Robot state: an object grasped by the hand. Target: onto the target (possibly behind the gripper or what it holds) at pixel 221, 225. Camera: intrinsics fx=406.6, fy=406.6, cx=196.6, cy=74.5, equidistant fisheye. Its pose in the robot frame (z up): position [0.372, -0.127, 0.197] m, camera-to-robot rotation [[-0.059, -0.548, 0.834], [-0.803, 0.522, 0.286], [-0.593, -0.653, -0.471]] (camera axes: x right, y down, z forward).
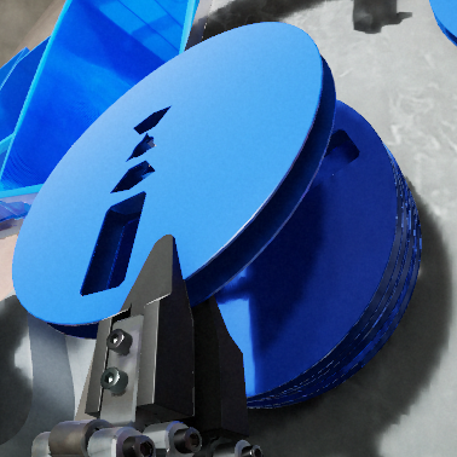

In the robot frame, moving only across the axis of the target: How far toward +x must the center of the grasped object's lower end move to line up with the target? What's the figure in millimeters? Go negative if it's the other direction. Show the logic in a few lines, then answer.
Move toward the bottom of the picture ≈ 4.7 mm, along [-0.57, 0.82, 0.00]
Move away from the viewer ≈ -13.2 mm, along [0.82, 0.57, 0.00]
x: 4.7 × -0.57 + -13.2 × 0.82 = -13.5 mm
So: -13.5
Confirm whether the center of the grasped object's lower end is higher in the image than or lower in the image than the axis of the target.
higher
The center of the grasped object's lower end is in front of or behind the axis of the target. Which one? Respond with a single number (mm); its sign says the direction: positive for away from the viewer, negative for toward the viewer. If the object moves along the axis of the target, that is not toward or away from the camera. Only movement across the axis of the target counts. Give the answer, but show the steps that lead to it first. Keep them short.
Leading end at (158, 163), target at (221, 225)
Gap along the axis ≈ 44.4 mm
Pushed straight on, it lands at (212, 207)
Its miss has a component of 17.5 px away from the viewer
Scale that way ≈ 1.33 px/mm
Offset = 17.5 / 1.33 = 13.2 mm
So: 13.2
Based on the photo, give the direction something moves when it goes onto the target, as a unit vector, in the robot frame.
[0.00, 0.00, -1.00]
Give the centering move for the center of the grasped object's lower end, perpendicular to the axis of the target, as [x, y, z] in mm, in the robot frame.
[-13.5, -3.6, 0.0]
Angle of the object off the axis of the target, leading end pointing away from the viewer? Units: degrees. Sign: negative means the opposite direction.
-7
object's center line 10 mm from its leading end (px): (145, 149)
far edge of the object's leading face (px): (112, 127)
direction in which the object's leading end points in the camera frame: [0.59, 0.73, 0.34]
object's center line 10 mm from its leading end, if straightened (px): (144, 151)
